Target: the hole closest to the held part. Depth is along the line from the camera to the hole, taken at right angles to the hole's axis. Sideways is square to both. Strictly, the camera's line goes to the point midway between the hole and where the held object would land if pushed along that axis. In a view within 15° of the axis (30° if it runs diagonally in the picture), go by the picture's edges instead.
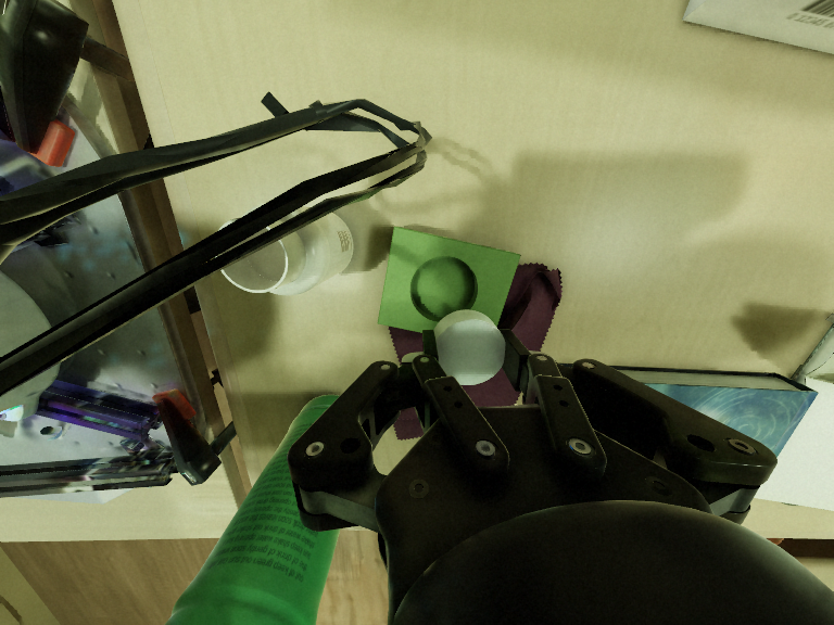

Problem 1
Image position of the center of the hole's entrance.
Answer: [443, 290]
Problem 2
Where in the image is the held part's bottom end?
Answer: [464, 341]
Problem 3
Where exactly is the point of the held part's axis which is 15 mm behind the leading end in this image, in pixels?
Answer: [468, 351]
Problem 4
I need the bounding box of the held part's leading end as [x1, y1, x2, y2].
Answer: [431, 309, 498, 370]
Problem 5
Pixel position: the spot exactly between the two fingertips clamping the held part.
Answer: [464, 341]
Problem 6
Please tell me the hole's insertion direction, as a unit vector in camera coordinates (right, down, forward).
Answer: [0.02, -0.32, 0.95]
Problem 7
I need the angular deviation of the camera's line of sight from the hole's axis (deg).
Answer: 15 degrees
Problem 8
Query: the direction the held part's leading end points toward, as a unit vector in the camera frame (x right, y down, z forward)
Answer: [0.00, -0.32, 0.95]
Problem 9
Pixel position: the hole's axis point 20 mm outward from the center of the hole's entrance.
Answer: [446, 298]
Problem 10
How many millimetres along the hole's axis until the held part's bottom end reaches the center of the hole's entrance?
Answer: Can't tell exactly when looking along the axis: probably 12 to 32 mm. A side view would help.
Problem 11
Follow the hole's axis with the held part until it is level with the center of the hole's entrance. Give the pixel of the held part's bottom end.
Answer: [459, 328]
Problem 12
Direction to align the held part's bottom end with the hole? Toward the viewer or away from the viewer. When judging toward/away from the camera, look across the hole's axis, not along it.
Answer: Toward
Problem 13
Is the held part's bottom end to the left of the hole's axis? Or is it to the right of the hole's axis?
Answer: Right
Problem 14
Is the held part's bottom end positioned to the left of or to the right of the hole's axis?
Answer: Right
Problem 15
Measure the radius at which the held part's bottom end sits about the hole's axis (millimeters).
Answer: 32 mm
